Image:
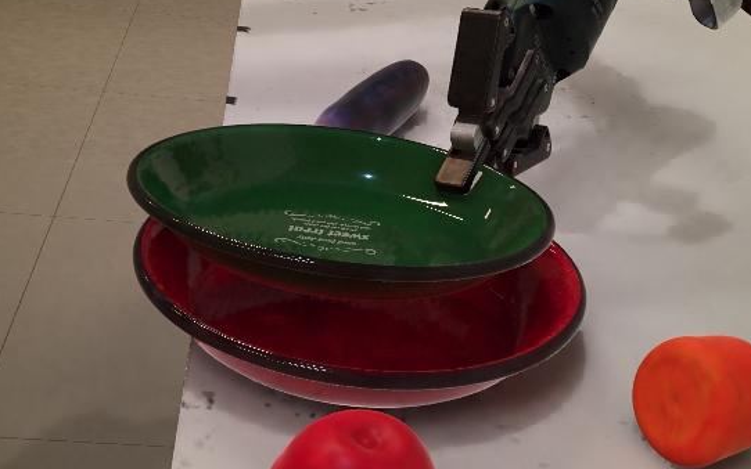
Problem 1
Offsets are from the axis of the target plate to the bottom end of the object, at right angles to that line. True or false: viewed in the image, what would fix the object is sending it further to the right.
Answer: True

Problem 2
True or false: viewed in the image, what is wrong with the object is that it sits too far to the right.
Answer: False

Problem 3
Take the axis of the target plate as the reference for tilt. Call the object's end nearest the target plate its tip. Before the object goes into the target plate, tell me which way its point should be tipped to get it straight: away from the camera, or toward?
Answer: Away

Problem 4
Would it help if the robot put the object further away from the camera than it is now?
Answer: Yes
